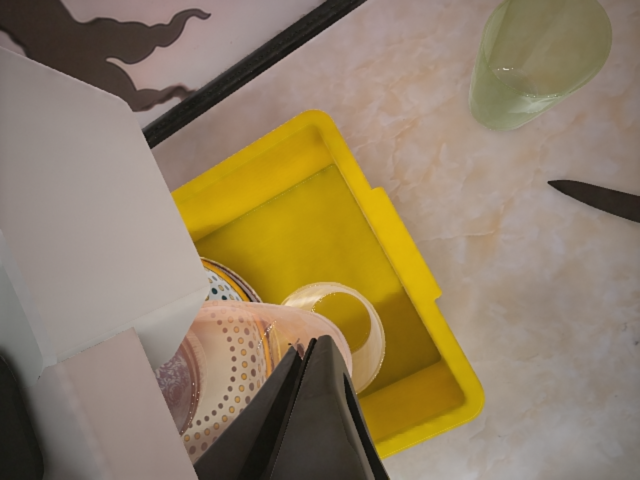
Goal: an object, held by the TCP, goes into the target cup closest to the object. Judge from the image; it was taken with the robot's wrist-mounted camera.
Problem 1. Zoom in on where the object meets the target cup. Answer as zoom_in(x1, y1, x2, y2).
zoom_in(190, 200, 470, 480)
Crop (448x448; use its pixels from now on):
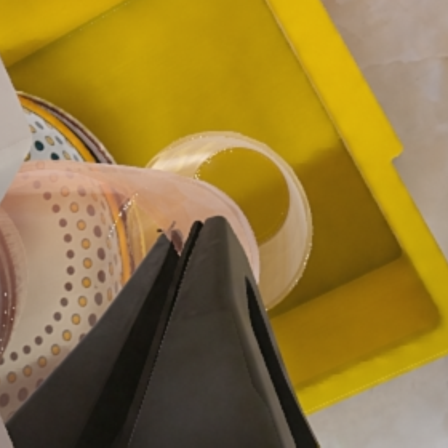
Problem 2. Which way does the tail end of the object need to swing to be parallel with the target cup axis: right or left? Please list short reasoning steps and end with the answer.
Leading end at (180, 259)
50 mm back along its center line: (121, 296)
If it were straight, that would be at (142, 303)
The difference has a component of 21.2 px left
At about 3.26 px/mm, that's 21.2 / 3.26 = 6.5 mm
Its tail end leans asin(6.5 / 50) = 7° that way, so its leading end points right
Answer: Right
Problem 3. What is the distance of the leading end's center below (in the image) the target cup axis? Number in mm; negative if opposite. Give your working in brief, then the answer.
Leading end at (180, 259), target cup at (216, 226)
Gap along the axis ≈ 38.9 mm
Pushed straight in, it lands at (200, 236)
Its miss has a component of 11.2 px down in the image
Scale that way ≈ 2.28 px/mm
Offset = 11.2 / 2.28 = 4.9 mm
Answer: 4.9
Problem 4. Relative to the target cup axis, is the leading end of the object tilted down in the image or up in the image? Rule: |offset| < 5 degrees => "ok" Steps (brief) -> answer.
Leading end at (180, 259)
50 mm back along its center line: (121, 296)
If it were straight, that would be at (142, 303)
The difference has a component of 5.0 px up in the image
At about 3.5 px/mm, that's 5.0 / 3.5 = 1.4 mm
Its tail end leans asin(1.4 / 50) = 2° that way, so its leading end points down in the image
Answer: ok
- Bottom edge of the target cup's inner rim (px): (216, 318)
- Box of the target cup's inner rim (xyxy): [131, 136, 306, 318]
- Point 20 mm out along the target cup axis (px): (208, 235)
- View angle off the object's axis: 24 degrees
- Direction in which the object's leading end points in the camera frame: [0.31, 0.11, 0.95]
